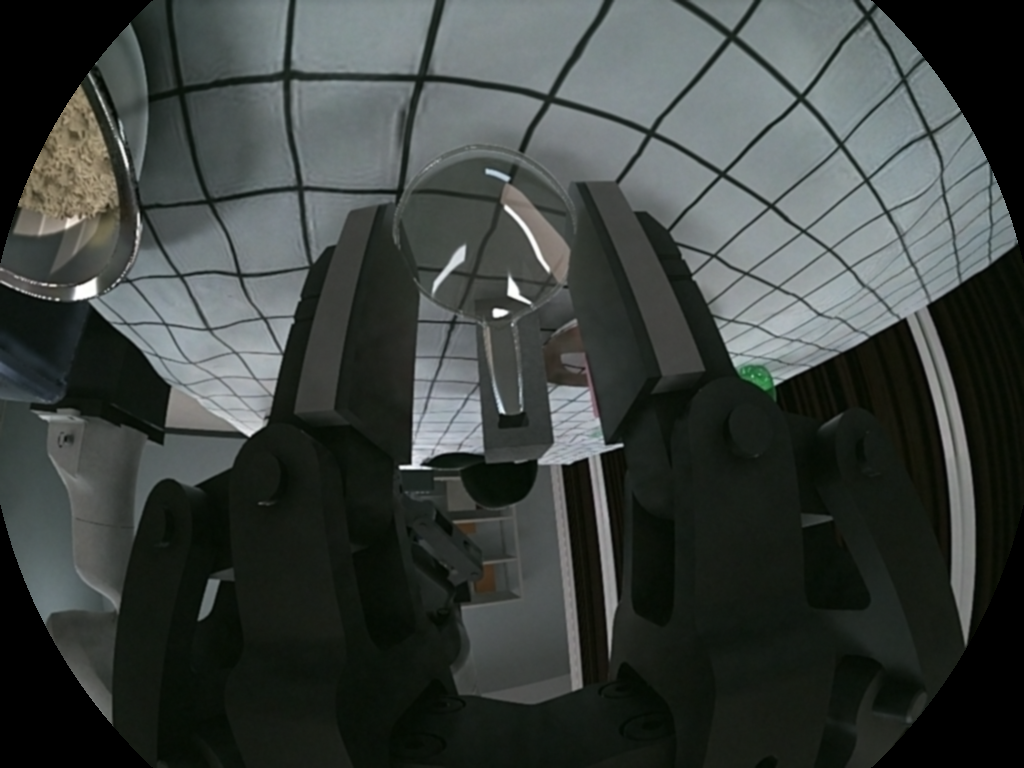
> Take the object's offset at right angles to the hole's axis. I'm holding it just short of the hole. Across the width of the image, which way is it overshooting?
To the left.
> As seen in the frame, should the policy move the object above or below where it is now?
Below
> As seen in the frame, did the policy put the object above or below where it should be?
Above
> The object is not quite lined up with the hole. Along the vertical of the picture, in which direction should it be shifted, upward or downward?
Downward
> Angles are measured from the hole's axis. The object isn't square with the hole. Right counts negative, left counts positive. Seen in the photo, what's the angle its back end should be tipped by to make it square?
-5°
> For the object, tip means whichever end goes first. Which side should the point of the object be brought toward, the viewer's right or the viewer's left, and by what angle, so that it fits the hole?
The viewer's left, 5°
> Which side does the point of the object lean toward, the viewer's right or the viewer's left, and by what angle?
The viewer's right, 5°
